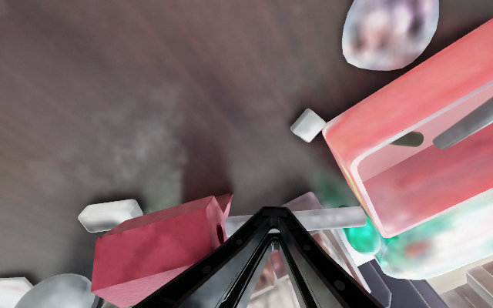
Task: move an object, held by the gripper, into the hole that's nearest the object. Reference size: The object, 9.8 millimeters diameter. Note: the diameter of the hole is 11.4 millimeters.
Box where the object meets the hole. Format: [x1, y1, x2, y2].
[180, 180, 280, 280]
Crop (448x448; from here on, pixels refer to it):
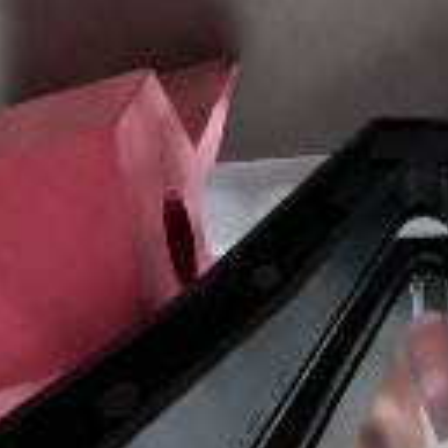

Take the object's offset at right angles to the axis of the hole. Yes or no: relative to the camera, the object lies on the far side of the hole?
Yes

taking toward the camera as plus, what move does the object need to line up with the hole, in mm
+3.4 mm

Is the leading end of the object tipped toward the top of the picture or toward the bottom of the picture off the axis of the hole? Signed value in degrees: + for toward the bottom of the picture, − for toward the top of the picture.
-10

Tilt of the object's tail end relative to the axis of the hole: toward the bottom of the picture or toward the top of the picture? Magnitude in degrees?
Down, 10°

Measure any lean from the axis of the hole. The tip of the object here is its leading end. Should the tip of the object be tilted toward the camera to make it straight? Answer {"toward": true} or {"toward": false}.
{"toward": false}

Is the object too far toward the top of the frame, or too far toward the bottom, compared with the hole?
Too far toward the top

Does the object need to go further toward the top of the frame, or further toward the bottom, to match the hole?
Further toward the bottom

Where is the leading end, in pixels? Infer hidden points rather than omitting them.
(207, 209)

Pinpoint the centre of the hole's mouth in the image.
(180, 238)

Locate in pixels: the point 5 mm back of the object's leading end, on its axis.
(249, 205)

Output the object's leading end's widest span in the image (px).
89 px

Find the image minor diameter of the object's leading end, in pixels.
13 px

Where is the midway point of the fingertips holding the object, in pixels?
(439, 177)

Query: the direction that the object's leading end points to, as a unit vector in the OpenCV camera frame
[-1.00, 0.09, 0.03]

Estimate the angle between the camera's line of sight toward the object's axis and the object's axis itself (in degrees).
81°

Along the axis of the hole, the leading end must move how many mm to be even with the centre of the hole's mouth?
2.8 mm

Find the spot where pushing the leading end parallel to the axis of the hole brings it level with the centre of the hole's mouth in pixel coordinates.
(184, 215)

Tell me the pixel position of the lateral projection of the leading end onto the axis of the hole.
(204, 232)
